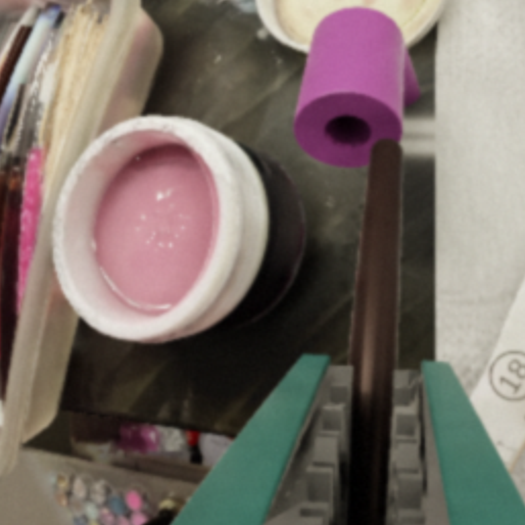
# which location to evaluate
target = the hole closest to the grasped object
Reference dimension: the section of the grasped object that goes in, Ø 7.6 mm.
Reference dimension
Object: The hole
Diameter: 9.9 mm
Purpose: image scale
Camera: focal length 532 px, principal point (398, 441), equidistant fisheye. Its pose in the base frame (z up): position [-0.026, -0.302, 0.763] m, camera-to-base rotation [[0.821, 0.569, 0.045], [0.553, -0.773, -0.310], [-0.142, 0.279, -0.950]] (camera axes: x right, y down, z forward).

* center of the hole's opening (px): (347, 132)
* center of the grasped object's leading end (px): (387, 144)
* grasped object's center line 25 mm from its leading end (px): (379, 248)
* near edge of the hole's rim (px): (348, 115)
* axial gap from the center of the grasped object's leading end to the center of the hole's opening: 7 mm
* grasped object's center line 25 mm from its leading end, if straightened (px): (384, 241)
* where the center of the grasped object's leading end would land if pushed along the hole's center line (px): (388, 123)
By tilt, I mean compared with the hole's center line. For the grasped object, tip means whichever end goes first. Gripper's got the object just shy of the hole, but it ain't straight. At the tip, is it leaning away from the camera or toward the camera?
Toward
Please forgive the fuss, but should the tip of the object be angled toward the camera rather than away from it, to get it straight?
No
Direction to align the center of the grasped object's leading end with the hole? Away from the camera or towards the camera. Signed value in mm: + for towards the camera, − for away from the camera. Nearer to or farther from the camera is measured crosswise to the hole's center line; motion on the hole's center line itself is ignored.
-3
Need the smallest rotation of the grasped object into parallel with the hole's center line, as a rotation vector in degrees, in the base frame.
[-5, -2, 2]
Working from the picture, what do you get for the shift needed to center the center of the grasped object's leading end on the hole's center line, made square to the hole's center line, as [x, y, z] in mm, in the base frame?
[-6.7, -5.9, -0.9]
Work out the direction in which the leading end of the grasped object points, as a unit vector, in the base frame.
[-0.52, 0.74, -0.43]
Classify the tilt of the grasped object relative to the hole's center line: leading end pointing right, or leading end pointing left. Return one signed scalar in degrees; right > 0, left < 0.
1
